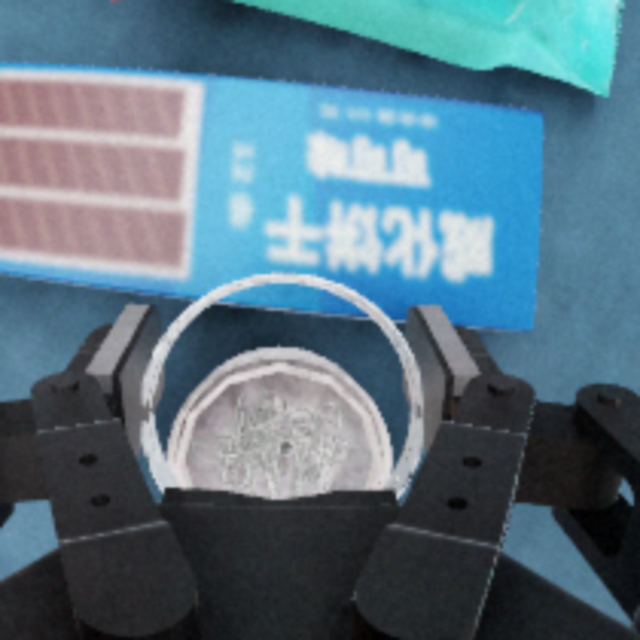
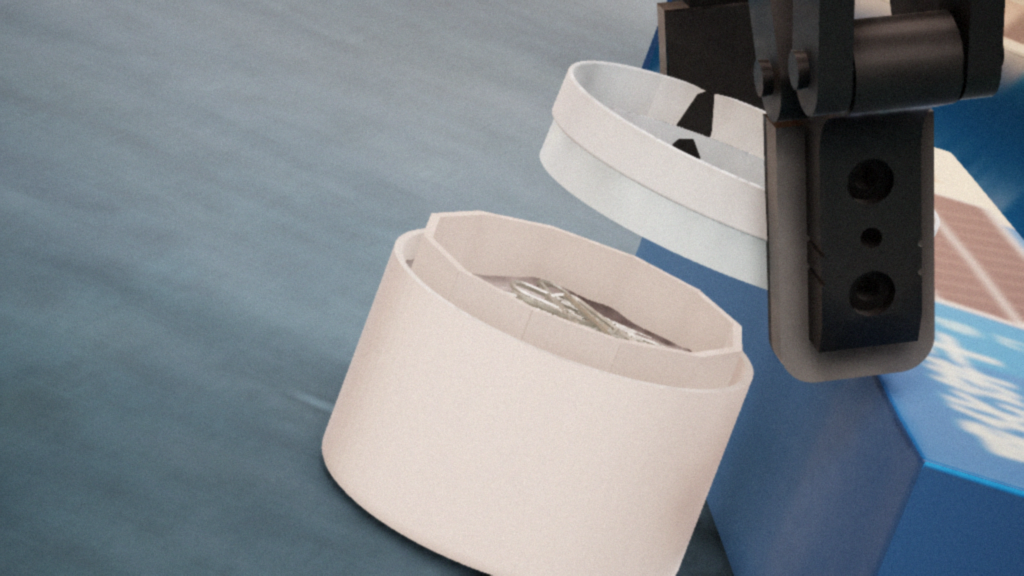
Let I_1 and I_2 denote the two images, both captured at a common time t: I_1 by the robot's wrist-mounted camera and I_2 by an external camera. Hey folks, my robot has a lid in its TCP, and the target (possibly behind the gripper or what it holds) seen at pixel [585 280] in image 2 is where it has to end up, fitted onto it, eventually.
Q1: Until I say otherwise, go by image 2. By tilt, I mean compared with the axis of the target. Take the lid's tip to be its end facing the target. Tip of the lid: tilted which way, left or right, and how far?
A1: 2° to the left
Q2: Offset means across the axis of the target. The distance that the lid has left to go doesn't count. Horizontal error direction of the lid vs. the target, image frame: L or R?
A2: R
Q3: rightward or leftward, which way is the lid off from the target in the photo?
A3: rightward
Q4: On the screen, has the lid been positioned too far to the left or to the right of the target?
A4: It has been positioned too far to the right.
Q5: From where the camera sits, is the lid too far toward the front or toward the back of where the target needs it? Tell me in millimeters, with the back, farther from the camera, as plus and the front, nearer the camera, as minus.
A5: +4.6 mm
